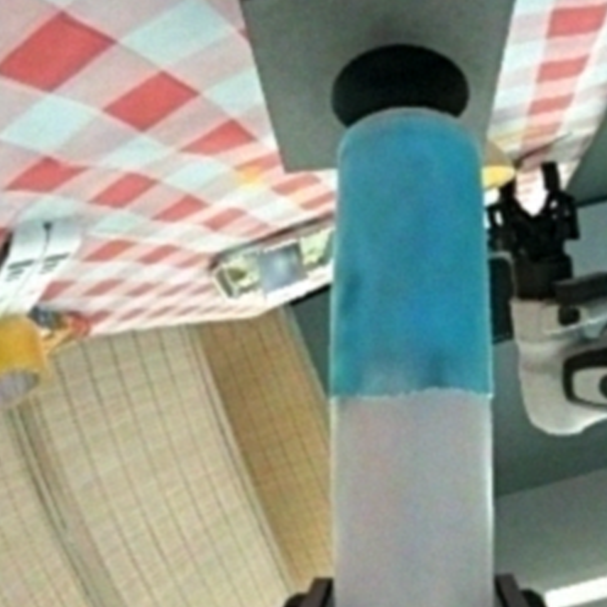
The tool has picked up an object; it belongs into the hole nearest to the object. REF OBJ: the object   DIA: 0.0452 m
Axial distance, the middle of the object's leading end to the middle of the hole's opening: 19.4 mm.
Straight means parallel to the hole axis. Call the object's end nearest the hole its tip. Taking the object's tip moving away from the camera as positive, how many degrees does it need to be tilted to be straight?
7°
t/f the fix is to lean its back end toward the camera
true
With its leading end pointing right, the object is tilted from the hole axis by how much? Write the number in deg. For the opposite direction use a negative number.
3
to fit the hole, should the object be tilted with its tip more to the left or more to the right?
left
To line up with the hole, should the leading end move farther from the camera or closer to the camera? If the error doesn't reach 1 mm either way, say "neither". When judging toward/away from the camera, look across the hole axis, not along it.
Closer
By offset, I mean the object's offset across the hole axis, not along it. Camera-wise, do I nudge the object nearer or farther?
nearer
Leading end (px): (409, 145)
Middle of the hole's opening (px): (399, 96)
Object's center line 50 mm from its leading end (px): (409, 282)
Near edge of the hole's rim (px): (395, 44)
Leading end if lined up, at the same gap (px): (402, 135)
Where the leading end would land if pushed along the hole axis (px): (406, 106)
